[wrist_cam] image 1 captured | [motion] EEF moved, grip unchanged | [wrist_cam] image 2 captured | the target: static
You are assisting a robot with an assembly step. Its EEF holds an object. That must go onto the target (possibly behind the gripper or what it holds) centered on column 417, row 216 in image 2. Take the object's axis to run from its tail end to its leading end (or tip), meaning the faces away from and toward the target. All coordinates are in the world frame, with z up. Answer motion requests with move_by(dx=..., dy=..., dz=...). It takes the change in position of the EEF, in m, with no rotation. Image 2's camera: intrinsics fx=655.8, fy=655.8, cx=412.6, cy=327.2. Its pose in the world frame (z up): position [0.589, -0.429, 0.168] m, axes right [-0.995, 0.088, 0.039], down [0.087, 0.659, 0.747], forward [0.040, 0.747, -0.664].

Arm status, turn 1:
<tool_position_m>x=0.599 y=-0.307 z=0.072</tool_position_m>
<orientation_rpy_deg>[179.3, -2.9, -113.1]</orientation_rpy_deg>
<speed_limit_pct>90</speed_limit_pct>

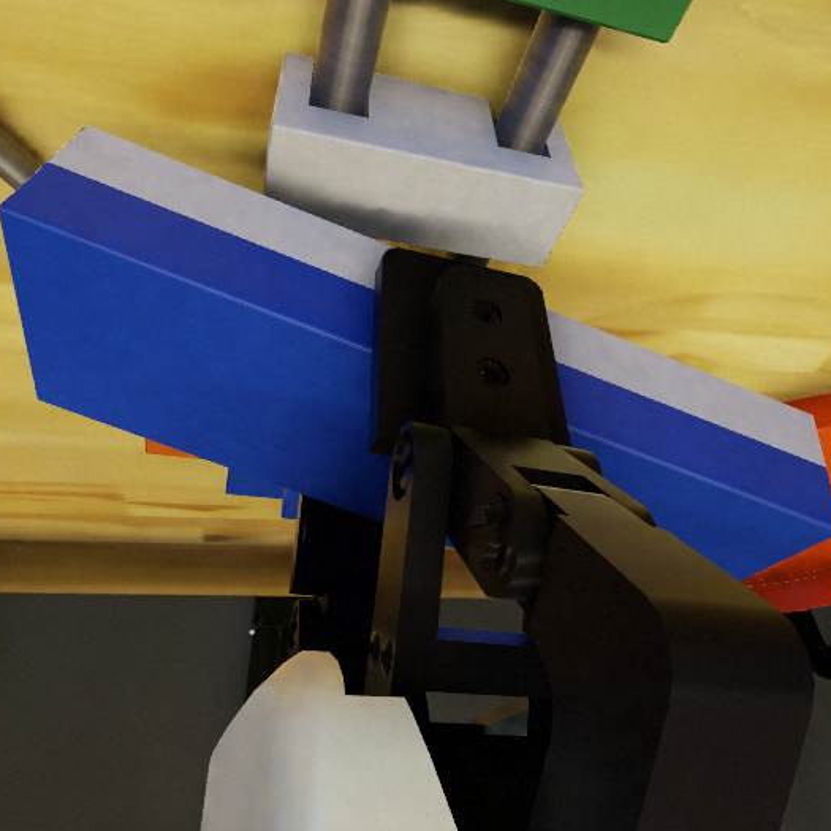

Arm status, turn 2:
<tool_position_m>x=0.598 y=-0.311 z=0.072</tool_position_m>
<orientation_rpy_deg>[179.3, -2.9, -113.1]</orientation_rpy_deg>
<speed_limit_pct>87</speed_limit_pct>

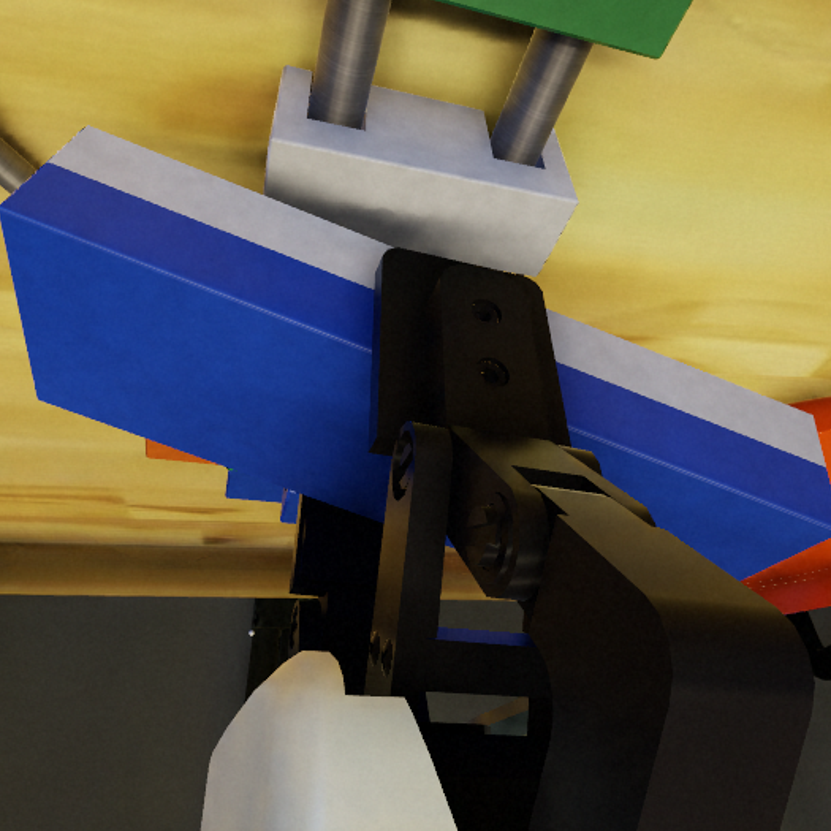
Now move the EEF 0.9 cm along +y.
move_by(dx=0.000, dy=0.009, dz=0.000)
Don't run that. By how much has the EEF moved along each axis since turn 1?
x=-0.001 y=-0.004 z=0.000
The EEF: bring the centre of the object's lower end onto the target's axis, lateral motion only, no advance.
move_by(dx=-0.001, dy=-0.014, dz=0.000)
